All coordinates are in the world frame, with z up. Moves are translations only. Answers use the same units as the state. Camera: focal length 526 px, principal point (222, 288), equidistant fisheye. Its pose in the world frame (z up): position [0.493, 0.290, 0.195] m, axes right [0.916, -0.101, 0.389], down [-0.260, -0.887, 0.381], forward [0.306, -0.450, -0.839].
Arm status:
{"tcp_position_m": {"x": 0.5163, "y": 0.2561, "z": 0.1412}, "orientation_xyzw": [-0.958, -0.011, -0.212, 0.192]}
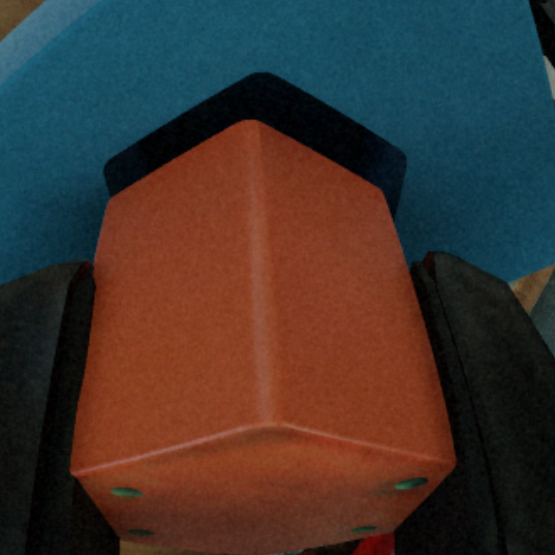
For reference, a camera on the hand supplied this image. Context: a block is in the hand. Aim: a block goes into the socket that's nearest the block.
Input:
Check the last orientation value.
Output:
[-0.958, -0.011, -0.212, 0.192]

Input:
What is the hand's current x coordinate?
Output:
0.5163 m

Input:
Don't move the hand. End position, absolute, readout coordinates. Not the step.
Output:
{"x": 0.5163, "y": 0.2561, "z": 0.1412}
